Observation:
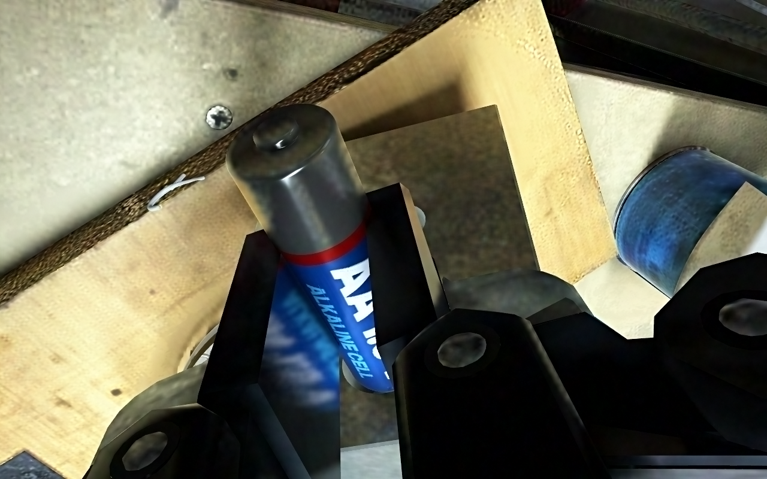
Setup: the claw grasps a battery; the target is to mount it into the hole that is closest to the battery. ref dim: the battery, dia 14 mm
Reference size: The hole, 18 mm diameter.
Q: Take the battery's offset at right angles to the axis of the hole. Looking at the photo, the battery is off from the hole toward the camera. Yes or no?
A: Yes
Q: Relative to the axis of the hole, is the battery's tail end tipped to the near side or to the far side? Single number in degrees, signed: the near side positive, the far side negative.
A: +8
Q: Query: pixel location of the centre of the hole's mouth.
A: (386, 354)
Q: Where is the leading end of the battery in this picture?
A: (389, 356)
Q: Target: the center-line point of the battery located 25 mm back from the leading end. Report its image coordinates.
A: (343, 266)
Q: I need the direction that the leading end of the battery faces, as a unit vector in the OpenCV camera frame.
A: [0.27, 0.66, 0.70]
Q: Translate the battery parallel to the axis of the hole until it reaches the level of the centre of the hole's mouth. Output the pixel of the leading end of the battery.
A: (402, 386)
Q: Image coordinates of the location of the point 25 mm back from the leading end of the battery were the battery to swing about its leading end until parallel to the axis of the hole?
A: (342, 250)
